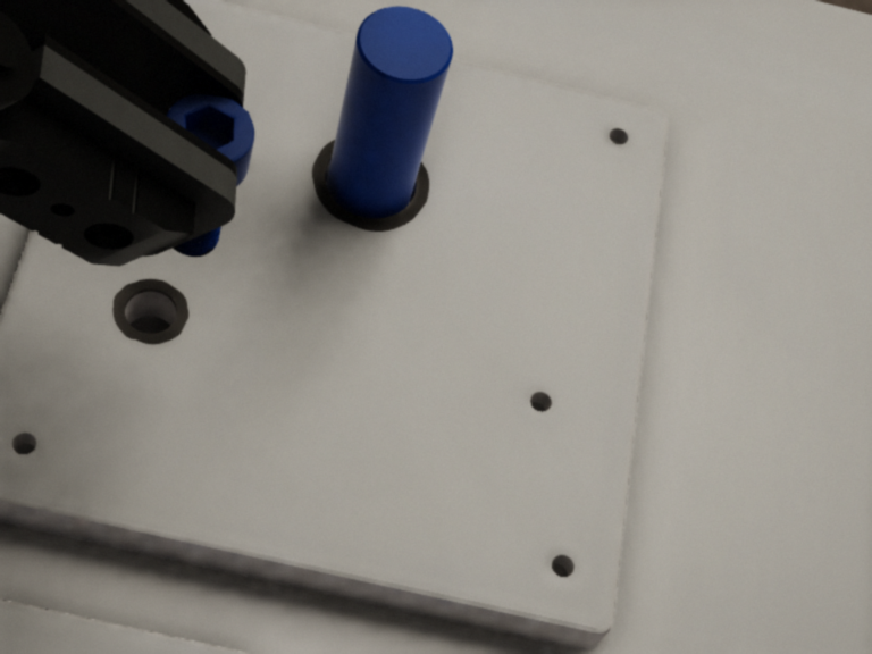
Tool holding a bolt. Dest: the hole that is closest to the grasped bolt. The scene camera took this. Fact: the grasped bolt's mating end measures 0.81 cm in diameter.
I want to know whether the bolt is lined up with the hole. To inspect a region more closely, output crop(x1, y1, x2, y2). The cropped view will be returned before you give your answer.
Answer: crop(10, 80, 330, 400)
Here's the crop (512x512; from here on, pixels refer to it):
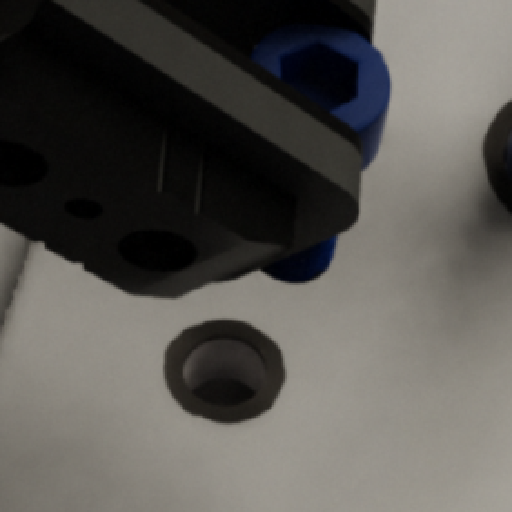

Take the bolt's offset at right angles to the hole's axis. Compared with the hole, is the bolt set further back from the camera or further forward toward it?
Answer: Further forward

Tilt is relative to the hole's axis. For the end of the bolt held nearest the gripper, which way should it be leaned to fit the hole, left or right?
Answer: left

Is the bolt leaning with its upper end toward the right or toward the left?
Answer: Its upper end is leaning toward the right.

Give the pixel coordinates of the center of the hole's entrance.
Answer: (224, 370)

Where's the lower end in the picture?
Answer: (291, 251)

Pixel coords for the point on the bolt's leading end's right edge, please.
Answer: (333, 254)

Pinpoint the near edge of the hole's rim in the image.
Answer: (222, 406)

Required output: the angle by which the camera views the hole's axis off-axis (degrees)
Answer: 28.8°

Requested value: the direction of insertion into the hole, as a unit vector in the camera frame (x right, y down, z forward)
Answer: [-0.18, 0.47, 0.86]

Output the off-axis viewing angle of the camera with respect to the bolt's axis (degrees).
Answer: 32.6°

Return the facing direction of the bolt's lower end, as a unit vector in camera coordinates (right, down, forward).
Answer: [-0.22, 0.48, 0.85]

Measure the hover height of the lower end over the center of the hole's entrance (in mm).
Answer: 29.5 mm

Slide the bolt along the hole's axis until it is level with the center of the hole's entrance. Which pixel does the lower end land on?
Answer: (280, 394)
